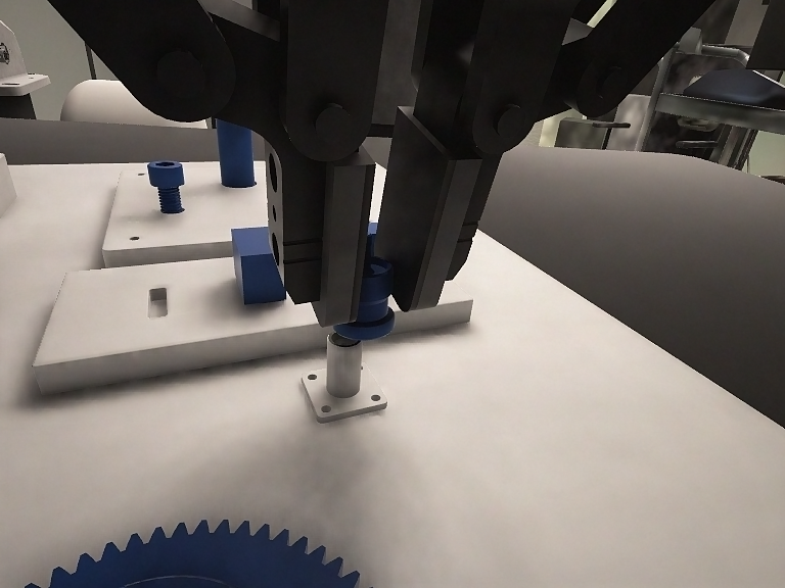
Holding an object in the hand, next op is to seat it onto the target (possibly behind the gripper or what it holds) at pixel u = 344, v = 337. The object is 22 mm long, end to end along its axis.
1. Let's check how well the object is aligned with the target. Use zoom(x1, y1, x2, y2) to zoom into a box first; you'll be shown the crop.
zoom(300, 230, 430, 360)
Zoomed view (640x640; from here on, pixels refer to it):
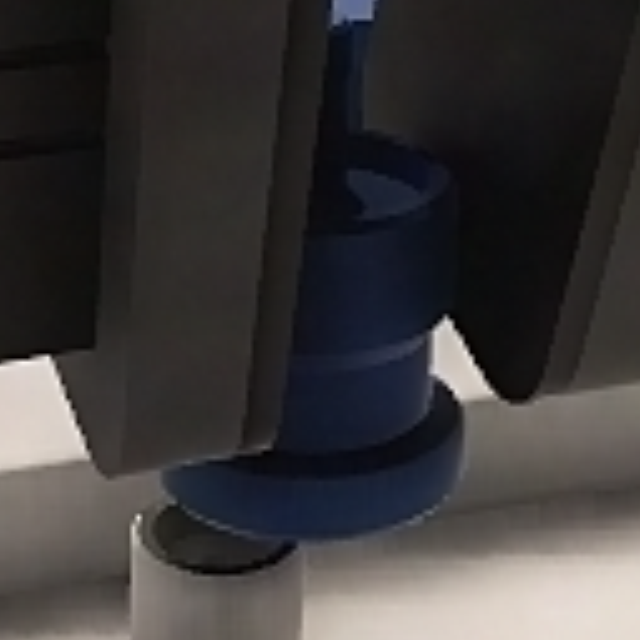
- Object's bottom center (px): [311, 471]
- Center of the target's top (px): [219, 529]
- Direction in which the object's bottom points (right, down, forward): [-0.02, 0.91, 0.41]
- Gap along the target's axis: 2.6 mm
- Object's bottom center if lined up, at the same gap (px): [220, 483]
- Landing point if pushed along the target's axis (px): [308, 516]

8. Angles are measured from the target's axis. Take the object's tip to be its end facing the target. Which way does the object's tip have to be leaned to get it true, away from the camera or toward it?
Away

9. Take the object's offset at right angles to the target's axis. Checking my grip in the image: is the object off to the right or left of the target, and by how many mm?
Right, 4.2 mm

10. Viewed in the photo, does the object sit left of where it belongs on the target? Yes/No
No

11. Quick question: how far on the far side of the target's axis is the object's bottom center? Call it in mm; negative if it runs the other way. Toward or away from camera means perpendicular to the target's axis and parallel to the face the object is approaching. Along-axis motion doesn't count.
1.4

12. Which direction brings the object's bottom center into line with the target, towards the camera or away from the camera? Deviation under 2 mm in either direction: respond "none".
none

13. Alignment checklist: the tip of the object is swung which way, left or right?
right

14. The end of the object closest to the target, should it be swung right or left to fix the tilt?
It should be swung left.
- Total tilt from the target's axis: 5 degrees
